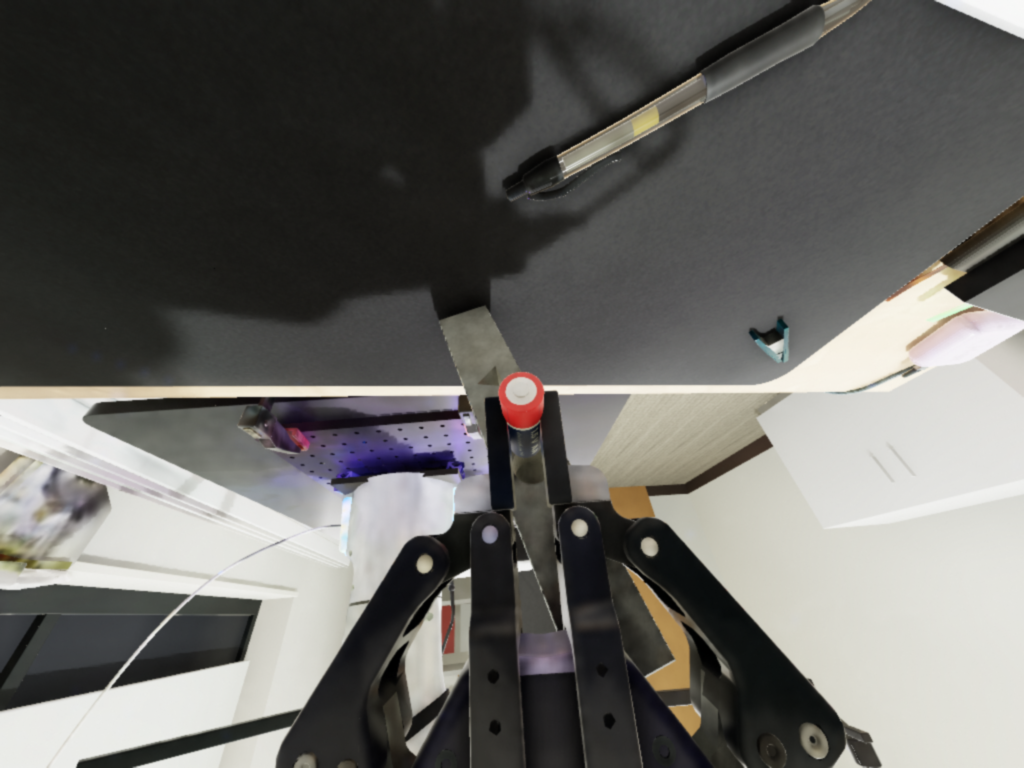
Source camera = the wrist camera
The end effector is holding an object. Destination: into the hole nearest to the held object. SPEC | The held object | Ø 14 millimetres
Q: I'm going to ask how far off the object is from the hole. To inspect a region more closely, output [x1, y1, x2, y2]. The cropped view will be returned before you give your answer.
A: [440, 350, 630, 540]
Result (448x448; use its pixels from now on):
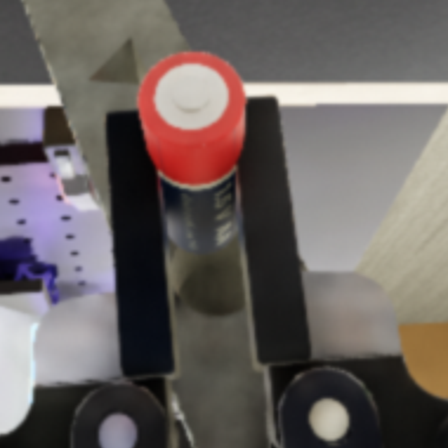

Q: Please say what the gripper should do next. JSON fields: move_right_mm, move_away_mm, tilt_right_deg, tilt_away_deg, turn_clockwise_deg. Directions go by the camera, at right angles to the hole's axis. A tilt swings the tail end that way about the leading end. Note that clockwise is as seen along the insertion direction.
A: {"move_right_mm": 2.0, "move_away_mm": -5.3, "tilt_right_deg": -1, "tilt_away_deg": 6, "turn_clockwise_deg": 0}

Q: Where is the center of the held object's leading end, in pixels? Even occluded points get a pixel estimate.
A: (201,218)

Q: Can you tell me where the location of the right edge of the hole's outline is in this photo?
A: (263,265)

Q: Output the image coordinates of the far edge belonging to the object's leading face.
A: (198,183)

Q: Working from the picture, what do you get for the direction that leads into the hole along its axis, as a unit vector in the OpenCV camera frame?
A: [0.08, 0.57, 0.82]

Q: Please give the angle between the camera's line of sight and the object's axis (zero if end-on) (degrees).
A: 19°

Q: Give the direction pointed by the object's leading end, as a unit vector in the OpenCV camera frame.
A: [0.06, 0.48, 0.87]

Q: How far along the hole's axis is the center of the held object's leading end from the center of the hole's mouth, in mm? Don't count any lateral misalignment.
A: 12.6 mm

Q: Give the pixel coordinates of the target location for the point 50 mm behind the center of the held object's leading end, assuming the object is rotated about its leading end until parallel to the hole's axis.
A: (184,60)

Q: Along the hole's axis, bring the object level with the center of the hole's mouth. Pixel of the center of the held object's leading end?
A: (204,245)
